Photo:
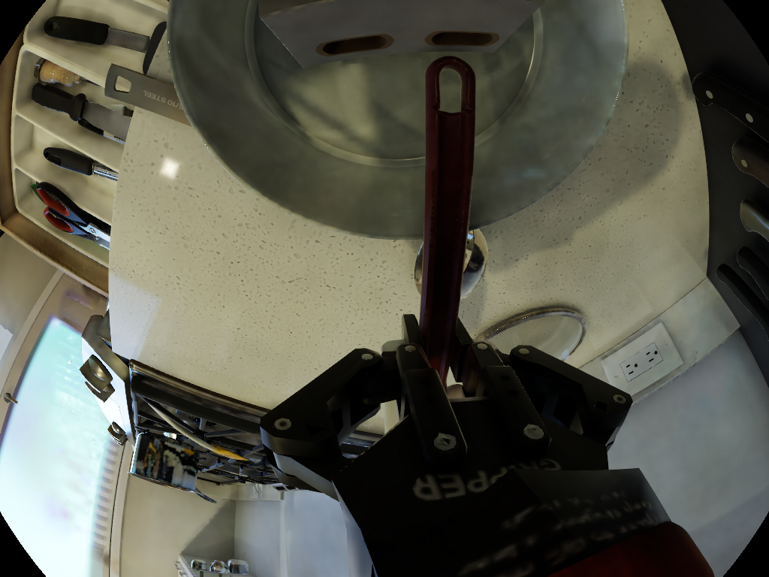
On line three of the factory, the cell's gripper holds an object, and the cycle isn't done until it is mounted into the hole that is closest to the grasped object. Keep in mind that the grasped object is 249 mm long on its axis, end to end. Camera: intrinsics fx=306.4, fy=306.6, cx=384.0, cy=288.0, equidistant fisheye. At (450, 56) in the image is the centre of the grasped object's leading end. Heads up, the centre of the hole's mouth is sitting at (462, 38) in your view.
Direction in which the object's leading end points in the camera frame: [0.00, -0.90, -0.43]
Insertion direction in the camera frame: [-0.12, -0.93, -0.36]
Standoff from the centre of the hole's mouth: 3 mm
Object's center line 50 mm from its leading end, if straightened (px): (465, 175)
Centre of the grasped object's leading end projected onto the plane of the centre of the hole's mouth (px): (449, 49)
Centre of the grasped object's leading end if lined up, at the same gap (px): (463, 45)
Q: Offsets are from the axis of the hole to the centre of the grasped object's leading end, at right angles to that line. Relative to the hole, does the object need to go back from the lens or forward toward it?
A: Forward toward the lens, 10 mm.
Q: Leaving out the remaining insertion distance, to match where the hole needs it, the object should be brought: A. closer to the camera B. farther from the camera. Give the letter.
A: A
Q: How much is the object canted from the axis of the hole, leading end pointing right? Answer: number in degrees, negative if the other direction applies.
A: 8
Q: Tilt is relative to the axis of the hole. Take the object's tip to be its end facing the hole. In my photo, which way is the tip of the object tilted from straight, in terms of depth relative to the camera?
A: Toward the camera
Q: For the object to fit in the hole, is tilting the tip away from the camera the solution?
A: Yes
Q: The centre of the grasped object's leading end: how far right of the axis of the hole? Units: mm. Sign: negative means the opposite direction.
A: -6
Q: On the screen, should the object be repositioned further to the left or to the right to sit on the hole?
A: It should be repositioned further to the right.
